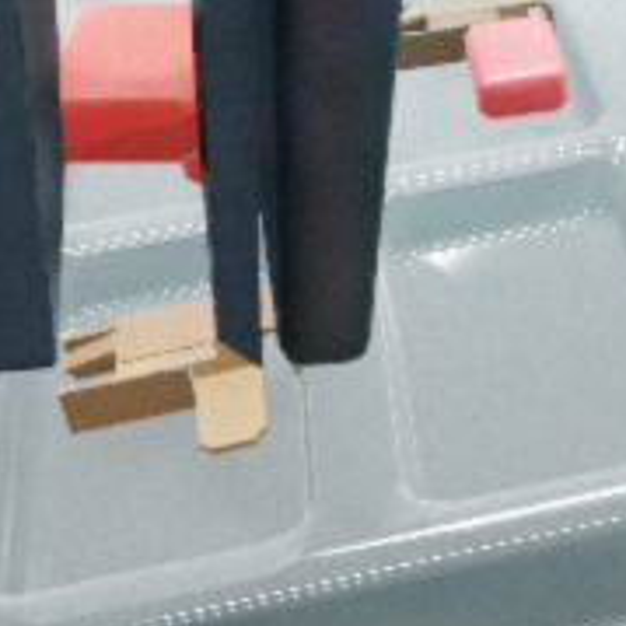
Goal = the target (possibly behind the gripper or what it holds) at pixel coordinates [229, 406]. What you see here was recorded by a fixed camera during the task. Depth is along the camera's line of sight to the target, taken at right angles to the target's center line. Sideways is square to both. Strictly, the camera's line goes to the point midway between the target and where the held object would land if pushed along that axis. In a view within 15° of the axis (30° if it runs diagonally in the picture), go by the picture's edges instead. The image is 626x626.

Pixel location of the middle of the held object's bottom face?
[136, 118]
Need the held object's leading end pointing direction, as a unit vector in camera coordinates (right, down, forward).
[-0.10, 0.86, 0.49]
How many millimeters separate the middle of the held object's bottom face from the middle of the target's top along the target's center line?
25.1 mm
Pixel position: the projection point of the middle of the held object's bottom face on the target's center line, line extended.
[136, 72]
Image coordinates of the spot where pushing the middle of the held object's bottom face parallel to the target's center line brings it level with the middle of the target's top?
[234, 462]
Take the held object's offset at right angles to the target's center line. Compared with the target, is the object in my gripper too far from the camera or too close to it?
It's too close to the camera.
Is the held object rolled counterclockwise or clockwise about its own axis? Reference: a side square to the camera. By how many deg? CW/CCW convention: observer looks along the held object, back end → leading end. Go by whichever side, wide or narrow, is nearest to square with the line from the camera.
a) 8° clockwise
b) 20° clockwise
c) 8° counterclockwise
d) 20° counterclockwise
a
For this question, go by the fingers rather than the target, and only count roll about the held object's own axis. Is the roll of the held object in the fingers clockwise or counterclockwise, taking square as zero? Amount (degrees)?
Clockwise, 7°
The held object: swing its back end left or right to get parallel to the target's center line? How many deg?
Left, 10°
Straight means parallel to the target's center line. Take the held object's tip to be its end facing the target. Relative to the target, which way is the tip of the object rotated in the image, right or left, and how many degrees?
Left, 10 degrees
